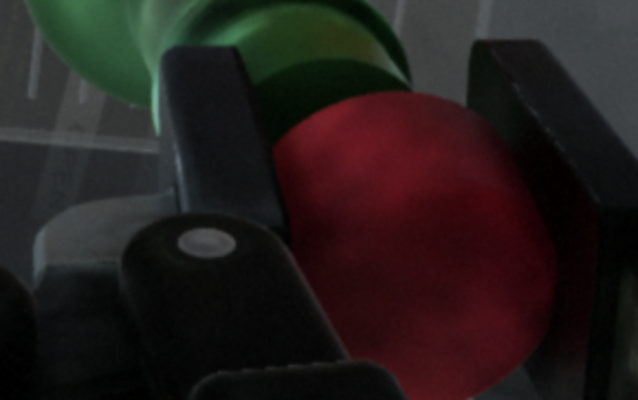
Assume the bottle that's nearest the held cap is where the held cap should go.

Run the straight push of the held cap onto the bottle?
No. Tilt the held cap's rear end 14 degrees up in the image, pivoting on its leading end. Move the held cap 3.7 mm left and 1.5 mm up in the image. Then push it straight on.
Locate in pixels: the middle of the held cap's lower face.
(380, 206)
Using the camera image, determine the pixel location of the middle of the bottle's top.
(326, 172)
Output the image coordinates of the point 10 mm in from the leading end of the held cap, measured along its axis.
(406, 279)
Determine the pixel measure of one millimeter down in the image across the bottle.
10.6
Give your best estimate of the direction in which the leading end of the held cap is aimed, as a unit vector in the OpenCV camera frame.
[-0.06, -0.44, 0.89]
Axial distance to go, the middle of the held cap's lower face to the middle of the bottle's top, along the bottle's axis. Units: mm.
4.7 mm
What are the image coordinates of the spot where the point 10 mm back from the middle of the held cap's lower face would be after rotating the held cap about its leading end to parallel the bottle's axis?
(410, 252)
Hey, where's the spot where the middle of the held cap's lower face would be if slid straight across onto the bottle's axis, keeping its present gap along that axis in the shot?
(338, 191)
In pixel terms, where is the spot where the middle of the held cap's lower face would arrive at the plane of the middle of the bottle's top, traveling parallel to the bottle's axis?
(367, 187)
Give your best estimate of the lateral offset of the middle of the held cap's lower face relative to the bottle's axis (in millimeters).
4.0 mm
